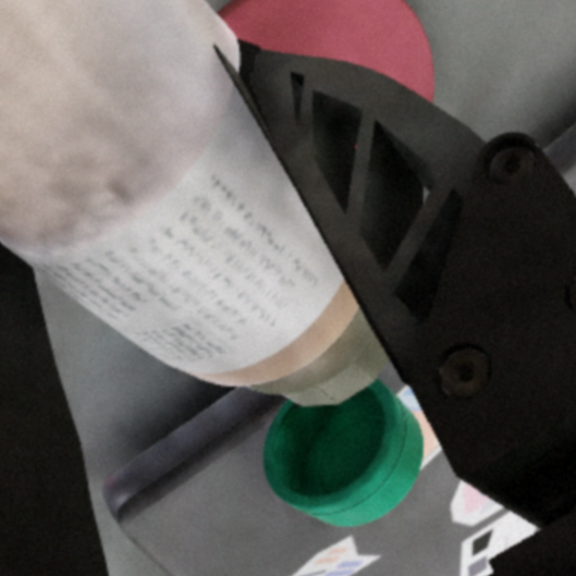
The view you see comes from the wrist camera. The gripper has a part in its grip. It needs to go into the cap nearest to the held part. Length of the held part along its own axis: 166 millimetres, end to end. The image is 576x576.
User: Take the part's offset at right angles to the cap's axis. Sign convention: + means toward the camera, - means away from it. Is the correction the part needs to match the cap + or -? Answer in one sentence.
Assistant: The correction is -.

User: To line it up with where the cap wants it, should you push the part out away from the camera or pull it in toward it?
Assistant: Push out

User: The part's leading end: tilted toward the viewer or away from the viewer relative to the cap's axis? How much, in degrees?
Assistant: 7° away

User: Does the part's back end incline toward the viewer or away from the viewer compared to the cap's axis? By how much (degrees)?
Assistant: 7° toward

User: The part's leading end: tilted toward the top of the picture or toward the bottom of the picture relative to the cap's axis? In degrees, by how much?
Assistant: 1° up
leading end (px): (329, 336)
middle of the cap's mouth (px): (326, 436)
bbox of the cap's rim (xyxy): [272, 380, 384, 496]
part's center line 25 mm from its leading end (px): (274, 287)
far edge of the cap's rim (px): (291, 405)
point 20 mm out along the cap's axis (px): (283, 404)
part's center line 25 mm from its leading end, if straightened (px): (267, 279)
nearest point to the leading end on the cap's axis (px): (249, 378)
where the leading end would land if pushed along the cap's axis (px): (400, 399)
